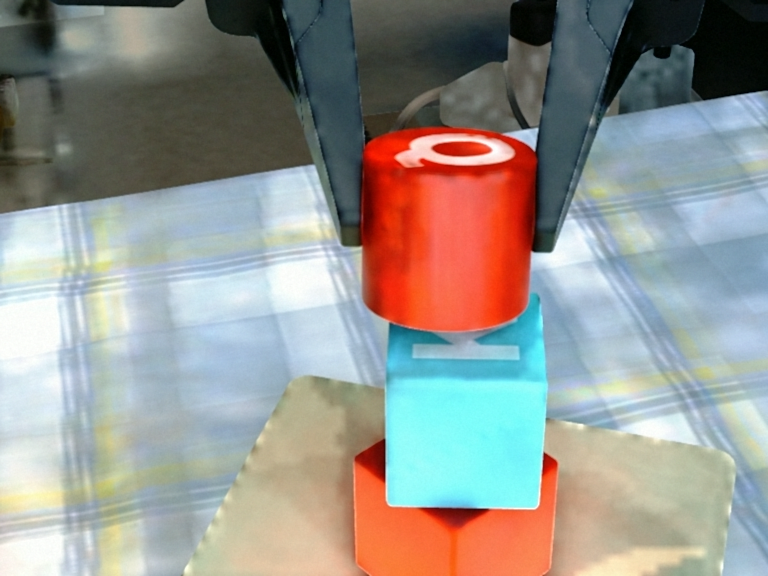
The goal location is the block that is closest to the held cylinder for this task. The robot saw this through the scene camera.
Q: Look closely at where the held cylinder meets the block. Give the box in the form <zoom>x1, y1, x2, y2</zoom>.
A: <zoom>240, 30, 670, 460</zoom>
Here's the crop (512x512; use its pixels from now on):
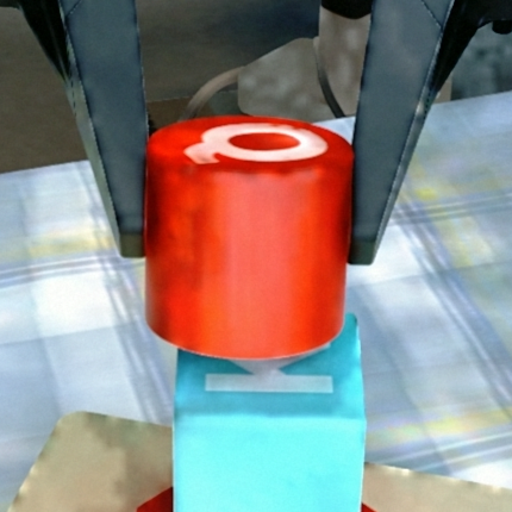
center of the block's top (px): (268, 362)
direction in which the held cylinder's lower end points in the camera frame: [-0.02, 0.93, 0.38]
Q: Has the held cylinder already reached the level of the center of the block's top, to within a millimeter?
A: no
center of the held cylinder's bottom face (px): (243, 321)
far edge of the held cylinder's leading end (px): (244, 285)
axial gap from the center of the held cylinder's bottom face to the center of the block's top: 8.0 mm
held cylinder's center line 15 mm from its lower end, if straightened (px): (245, 238)
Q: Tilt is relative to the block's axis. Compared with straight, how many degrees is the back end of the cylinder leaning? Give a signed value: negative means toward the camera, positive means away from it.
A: +13°
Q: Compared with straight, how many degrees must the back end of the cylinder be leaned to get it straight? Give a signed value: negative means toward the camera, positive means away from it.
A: -13°
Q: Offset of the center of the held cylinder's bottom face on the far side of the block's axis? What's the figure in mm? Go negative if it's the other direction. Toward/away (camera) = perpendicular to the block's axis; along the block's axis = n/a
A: -0.3
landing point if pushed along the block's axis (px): (242, 363)
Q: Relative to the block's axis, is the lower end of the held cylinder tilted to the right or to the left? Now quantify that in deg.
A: 1° left
